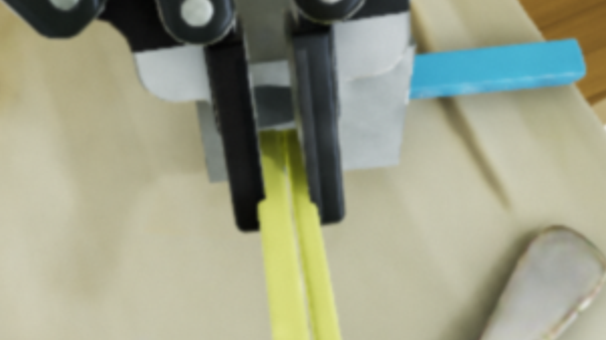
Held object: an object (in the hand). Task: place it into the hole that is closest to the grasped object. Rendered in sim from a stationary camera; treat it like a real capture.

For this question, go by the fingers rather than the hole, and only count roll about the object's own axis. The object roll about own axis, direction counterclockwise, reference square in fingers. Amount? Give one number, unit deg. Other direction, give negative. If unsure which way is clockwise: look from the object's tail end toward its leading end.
-1
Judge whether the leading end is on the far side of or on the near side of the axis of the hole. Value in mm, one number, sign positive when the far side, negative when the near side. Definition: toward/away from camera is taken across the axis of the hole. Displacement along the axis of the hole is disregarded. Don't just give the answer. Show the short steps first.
Leading end at (276, 141), hole at (269, 106)
Gap along the axis ≈ 18.9 mm
Pushed straight in, it lands at (268, 83)
Its miss has a component of 22.9 px to the near side
Scale that way ≈ 3.27 px/mm
Offset = 22.9 / 3.27 = 7.0 mm
Answer: -7.0
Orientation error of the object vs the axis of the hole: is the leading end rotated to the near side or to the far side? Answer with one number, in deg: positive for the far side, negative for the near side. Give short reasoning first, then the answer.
If it were straight, the object would be seen about 45° from end-on
It's seen about 52° from end-on
Its tail end leans 52 - 45 = 7° to the far side, so its leading end points to the near side
Answer: -7
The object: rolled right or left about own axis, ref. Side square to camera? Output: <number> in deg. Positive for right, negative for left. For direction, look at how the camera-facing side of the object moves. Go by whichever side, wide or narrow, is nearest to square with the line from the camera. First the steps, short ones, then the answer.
Across its leading end, its midline runs from (252, 144) to (301, 138)
Square to the camera, that would run from (252, 144) to (301, 137)
So it's rolled about 2° right
Answer: 2
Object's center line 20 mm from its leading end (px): (289, 225)
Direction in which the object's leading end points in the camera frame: [-0.03, -0.78, 0.63]
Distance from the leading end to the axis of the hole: 7.0 mm
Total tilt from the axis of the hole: 8 degrees
